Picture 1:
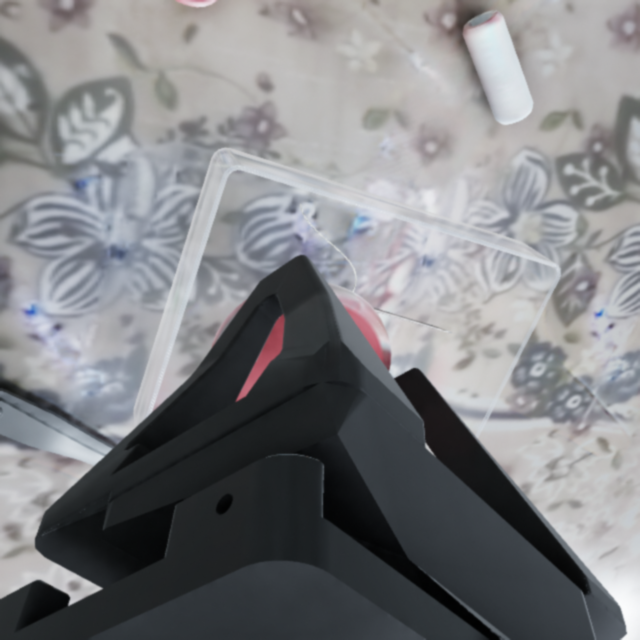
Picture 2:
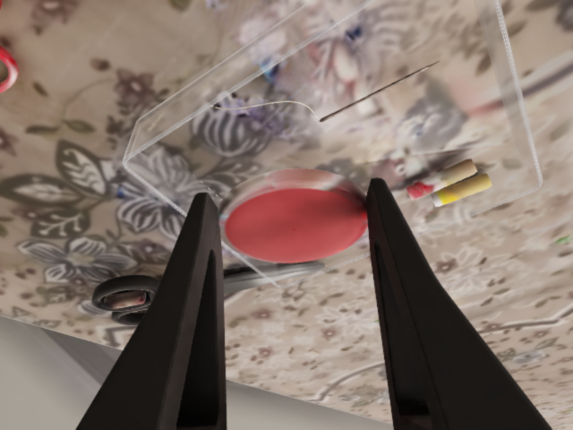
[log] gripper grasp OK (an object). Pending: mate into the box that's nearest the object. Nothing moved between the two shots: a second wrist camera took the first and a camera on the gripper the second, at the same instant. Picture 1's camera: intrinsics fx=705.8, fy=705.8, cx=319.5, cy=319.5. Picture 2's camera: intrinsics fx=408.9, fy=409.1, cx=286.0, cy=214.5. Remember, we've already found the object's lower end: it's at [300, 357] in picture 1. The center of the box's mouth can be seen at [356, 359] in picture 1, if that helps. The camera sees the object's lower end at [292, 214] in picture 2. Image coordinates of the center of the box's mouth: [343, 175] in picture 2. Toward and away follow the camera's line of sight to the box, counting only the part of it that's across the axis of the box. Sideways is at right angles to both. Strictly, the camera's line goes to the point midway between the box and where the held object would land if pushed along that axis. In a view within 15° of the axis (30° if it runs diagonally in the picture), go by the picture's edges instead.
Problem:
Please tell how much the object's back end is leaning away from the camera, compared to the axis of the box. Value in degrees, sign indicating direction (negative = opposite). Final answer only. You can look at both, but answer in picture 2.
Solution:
9
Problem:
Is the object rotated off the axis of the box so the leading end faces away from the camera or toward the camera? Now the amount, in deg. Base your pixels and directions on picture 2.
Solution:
Toward, 9°
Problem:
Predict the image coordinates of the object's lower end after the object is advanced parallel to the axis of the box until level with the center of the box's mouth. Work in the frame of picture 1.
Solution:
[294, 347]
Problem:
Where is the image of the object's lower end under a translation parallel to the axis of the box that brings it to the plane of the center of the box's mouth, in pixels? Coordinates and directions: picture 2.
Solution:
[292, 201]
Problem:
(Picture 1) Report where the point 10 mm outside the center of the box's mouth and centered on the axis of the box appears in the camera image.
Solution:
[367, 376]
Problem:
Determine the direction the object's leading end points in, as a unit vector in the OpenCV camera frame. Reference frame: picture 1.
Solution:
[-0.16, -0.53, 0.83]
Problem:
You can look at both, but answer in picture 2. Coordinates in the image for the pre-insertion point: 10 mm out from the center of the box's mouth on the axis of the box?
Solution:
[347, 199]
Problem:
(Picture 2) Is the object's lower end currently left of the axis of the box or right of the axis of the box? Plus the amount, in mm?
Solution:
Left, 17 mm
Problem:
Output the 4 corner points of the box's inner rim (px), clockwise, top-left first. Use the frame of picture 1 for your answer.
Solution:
[230, 165], [562, 268], [445, 496], [137, 454]
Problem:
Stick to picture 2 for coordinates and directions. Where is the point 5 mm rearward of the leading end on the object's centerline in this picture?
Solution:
[293, 228]
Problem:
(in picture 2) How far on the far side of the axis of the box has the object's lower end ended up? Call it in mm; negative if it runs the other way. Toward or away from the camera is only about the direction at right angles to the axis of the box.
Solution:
8
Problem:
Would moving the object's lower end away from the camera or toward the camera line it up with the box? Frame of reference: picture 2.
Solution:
Toward
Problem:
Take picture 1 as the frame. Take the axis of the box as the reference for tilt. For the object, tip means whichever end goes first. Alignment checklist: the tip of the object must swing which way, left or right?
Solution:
left
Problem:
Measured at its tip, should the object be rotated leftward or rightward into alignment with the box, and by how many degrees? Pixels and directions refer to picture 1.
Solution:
Leftward, 9°
